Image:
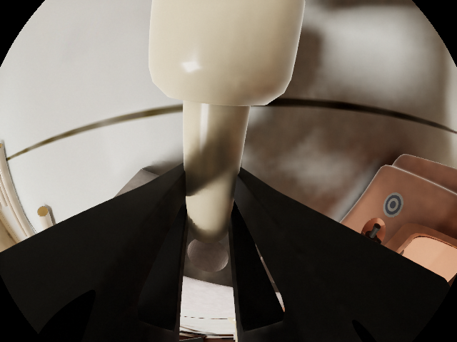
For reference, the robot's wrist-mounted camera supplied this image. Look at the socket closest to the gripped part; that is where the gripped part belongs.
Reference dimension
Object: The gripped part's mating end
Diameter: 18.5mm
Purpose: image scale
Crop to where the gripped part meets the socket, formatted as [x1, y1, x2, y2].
[110, 60, 390, 340]
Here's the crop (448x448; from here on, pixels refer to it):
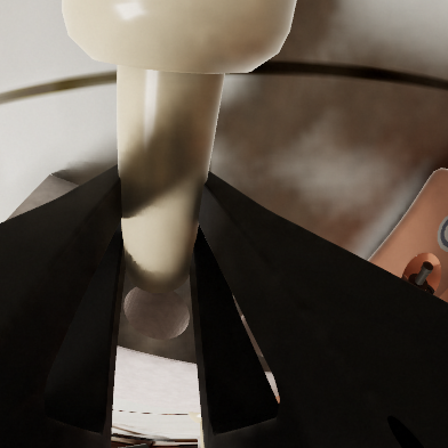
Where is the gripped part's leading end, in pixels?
[157, 270]
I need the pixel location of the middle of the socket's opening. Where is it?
[157, 310]
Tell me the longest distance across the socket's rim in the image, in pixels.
68
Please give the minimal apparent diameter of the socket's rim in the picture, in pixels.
53
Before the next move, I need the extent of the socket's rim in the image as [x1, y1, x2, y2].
[124, 283, 189, 339]
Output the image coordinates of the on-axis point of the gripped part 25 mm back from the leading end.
[161, 193]
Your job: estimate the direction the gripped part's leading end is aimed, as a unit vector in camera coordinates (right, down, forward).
[-0.11, 0.87, 0.49]
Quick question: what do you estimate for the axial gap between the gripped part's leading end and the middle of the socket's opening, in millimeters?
11.6
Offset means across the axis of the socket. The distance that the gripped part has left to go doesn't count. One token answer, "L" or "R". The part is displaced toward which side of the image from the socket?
L
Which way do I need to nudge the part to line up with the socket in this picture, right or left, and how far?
Right, 4.8 mm
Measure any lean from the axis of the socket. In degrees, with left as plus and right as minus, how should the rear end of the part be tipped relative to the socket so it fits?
-13.4°
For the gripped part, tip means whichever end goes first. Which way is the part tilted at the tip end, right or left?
Right
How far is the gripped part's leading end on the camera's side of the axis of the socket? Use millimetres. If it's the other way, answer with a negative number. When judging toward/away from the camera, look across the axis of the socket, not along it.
-3.9
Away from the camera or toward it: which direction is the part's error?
Away from the camera.
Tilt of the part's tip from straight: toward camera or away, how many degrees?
Away, 4.8°
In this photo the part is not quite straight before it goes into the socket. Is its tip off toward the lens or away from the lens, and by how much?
Away from the lens, 4.8°
